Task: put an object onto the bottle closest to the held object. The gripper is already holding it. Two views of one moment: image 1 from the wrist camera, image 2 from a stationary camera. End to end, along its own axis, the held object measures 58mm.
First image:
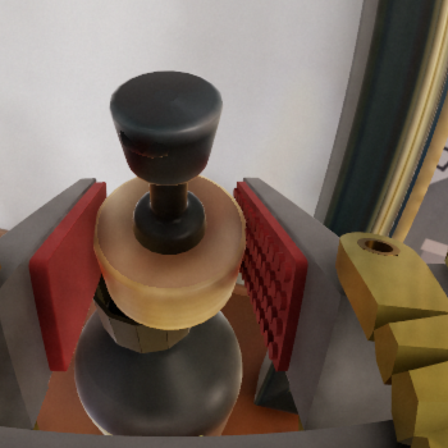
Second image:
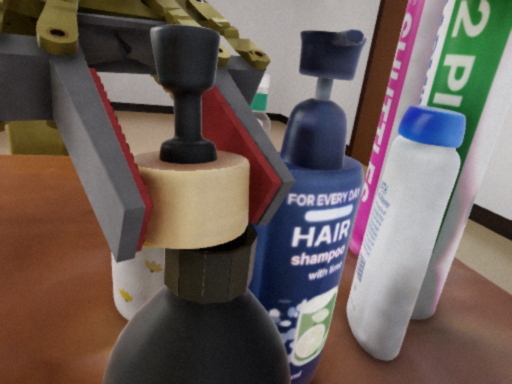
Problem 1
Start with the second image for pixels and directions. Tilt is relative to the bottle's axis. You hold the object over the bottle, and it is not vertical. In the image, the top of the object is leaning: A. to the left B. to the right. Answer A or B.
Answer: A
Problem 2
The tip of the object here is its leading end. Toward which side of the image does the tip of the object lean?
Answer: Right
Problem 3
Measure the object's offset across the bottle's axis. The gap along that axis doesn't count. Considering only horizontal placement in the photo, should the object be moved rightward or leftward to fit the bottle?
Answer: It should be moved rightward.
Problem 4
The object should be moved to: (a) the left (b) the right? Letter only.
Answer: b
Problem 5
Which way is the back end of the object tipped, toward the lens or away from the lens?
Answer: Away from the lens
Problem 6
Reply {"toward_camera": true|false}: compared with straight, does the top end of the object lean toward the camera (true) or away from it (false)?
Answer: {"toward_camera": false}
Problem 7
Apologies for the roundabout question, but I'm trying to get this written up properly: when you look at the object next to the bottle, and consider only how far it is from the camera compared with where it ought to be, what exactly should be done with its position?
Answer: Move it farther from the camera
